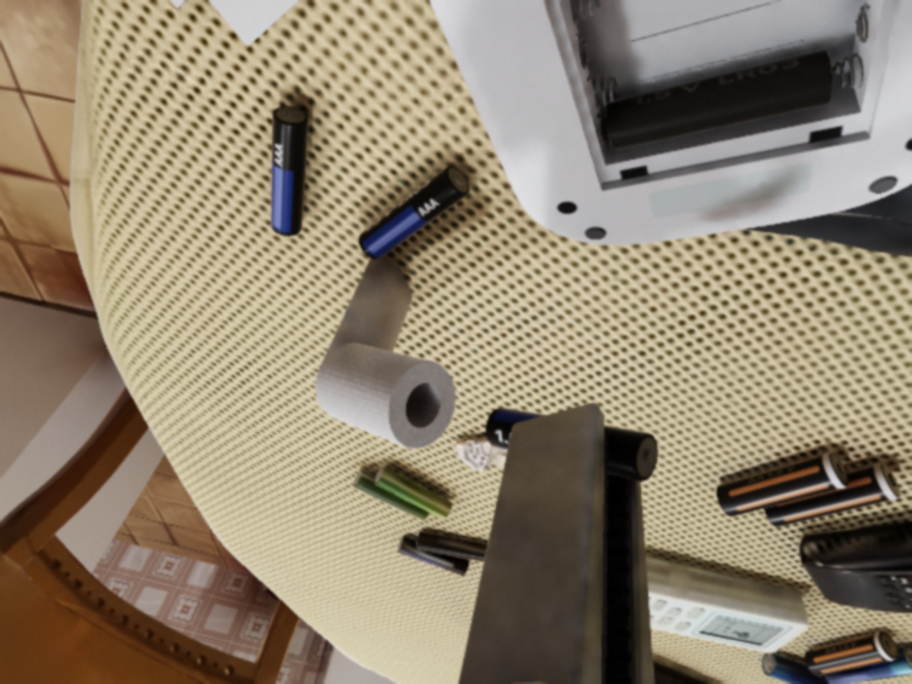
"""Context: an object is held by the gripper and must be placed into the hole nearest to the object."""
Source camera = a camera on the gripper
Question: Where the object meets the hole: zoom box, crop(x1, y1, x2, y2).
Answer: crop(360, 330, 540, 510)
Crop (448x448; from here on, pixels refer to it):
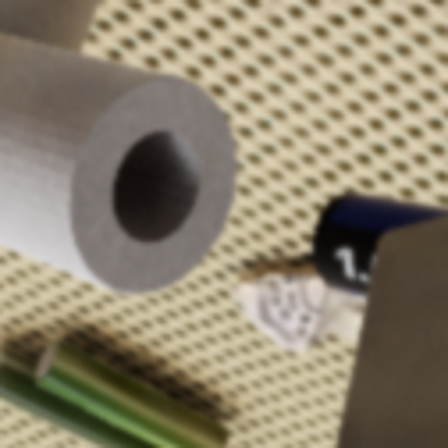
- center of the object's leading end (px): (341, 240)
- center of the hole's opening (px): (157, 186)
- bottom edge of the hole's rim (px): (139, 241)
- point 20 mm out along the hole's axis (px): (283, 227)
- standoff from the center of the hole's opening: 20 mm
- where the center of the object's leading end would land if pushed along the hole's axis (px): (212, 198)
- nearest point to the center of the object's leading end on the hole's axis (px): (286, 228)
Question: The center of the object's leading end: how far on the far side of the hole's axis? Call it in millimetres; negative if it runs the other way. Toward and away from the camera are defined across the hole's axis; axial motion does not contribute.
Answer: 9
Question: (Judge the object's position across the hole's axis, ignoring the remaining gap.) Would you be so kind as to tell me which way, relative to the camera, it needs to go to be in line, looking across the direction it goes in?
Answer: Toward the camera
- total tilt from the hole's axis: 4.7°
